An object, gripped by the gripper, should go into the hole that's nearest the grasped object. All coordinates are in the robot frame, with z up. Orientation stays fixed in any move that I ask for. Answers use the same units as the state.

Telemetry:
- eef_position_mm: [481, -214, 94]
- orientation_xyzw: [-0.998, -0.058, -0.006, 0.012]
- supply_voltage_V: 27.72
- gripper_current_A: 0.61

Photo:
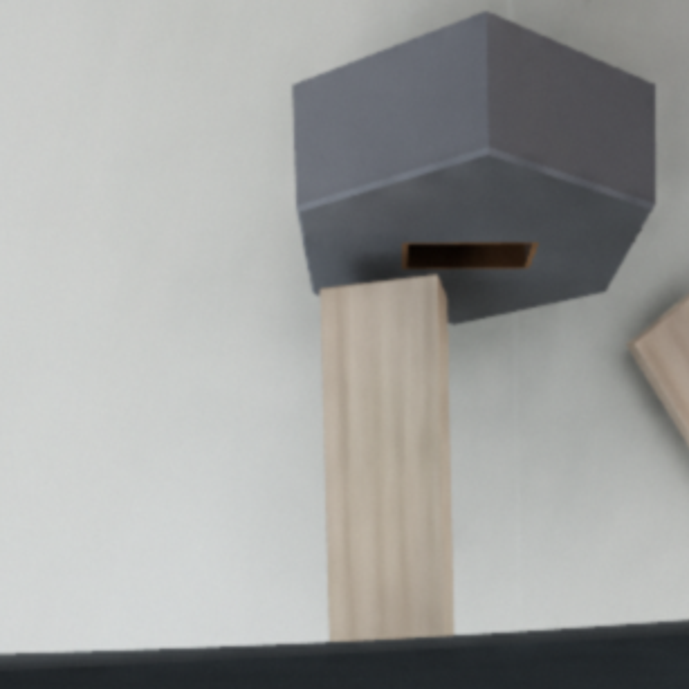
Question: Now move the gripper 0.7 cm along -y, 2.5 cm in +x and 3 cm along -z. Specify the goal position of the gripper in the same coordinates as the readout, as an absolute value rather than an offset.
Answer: [506, -221, 64]
